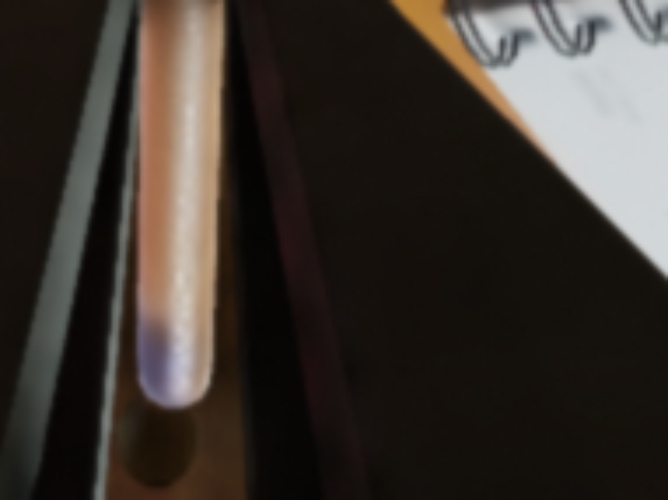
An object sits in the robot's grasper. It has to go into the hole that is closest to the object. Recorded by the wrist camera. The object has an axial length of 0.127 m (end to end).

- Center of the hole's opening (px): (156, 437)
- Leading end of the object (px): (174, 383)
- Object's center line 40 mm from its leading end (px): (181, 44)
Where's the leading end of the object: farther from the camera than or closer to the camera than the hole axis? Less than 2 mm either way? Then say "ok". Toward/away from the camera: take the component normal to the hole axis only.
Farther
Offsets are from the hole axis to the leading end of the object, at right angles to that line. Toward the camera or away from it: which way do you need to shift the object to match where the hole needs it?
Toward
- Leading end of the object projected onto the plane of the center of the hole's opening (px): (174, 396)
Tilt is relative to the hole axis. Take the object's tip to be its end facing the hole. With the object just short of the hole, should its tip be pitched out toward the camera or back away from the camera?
Back away from the camera
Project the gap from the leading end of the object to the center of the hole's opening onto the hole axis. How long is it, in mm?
Can't tell exactly when looking along the axis: about 0 to 12 mm. A look from the side would settle it.
